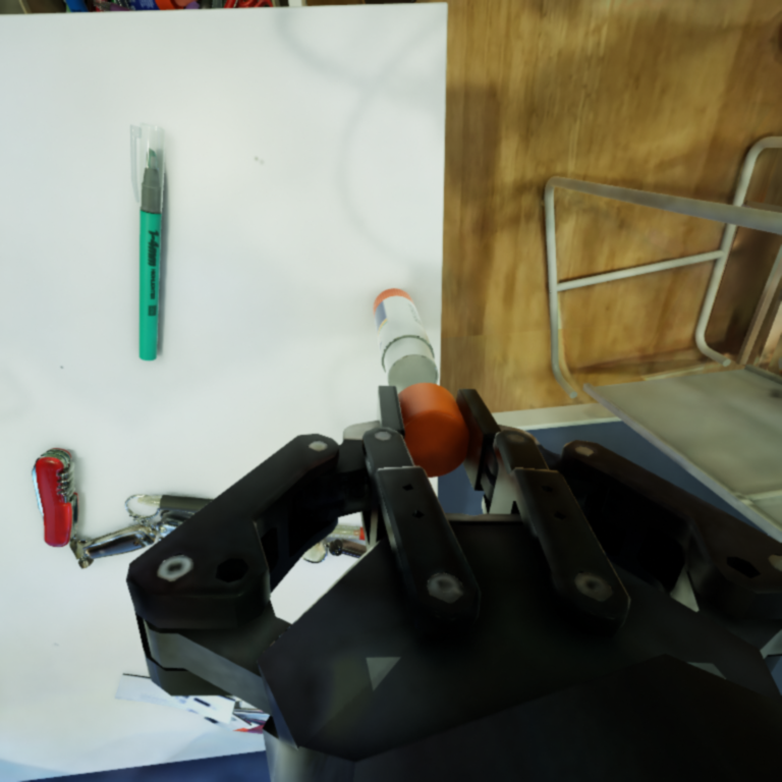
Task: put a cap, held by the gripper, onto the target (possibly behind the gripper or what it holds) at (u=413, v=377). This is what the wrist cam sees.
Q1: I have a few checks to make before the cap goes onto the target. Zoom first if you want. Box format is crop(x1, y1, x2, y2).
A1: crop(340, 340, 490, 490)
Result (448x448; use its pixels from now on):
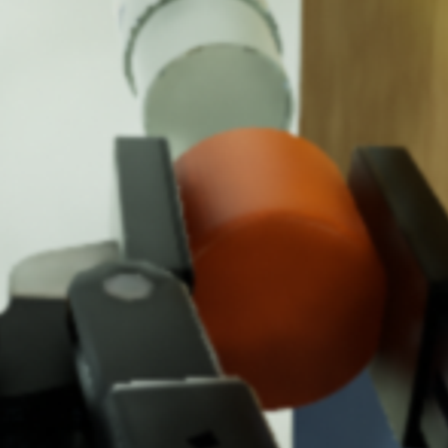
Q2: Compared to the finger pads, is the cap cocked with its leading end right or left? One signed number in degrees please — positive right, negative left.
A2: 1
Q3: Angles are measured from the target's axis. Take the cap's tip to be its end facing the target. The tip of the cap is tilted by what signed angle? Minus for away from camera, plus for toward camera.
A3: -7°
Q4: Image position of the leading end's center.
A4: (249, 221)
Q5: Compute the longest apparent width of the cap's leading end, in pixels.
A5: 205 px
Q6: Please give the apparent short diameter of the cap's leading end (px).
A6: 181 px
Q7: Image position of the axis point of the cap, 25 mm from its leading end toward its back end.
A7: (277, 317)
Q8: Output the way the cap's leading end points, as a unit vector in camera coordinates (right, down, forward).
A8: [-0.06, -0.40, 0.92]
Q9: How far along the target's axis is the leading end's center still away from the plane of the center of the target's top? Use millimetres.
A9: 31.9 mm
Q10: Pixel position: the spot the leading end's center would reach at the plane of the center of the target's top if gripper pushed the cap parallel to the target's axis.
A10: (217, 109)
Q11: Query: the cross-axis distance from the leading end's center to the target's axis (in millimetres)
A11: 0.5 mm
